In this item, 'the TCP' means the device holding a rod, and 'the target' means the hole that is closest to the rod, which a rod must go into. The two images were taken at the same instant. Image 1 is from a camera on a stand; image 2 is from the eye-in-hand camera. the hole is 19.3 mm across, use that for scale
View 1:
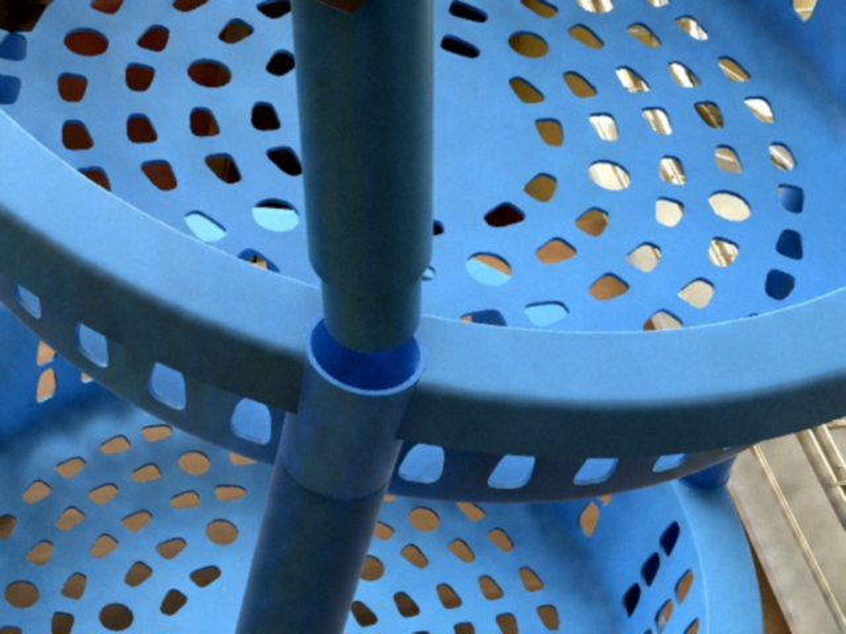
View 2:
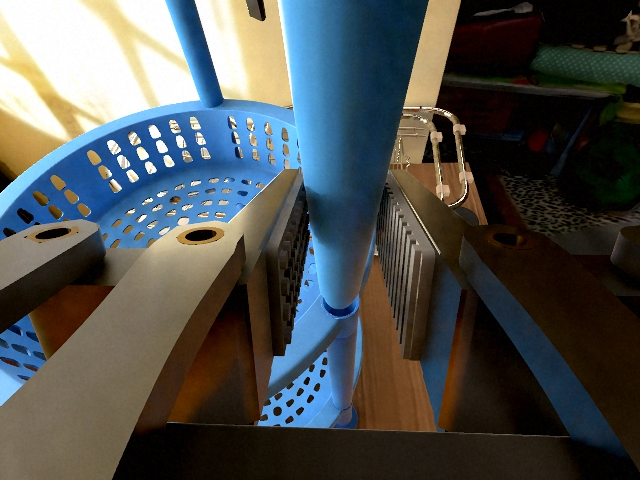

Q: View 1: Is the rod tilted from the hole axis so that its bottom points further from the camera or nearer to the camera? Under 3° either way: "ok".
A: further

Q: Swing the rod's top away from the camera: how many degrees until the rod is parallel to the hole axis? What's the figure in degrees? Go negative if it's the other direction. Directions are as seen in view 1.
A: 8

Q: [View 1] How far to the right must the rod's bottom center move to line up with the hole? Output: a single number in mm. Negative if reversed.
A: 0

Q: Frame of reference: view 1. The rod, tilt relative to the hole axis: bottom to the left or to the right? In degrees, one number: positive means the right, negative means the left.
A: 10
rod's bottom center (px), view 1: (372, 316)
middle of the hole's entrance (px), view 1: (365, 348)
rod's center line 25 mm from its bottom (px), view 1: (369, 223)
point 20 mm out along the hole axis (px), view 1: (386, 270)
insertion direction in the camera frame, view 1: [-0.20, 0.69, 0.70]
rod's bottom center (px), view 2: (339, 294)
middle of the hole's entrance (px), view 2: (340, 300)
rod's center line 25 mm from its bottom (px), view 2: (339, 280)
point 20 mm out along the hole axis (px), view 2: (339, 283)
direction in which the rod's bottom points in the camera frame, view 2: [0.04, 0.41, 0.91]
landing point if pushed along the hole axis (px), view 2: (339, 301)
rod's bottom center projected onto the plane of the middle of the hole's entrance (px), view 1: (364, 347)
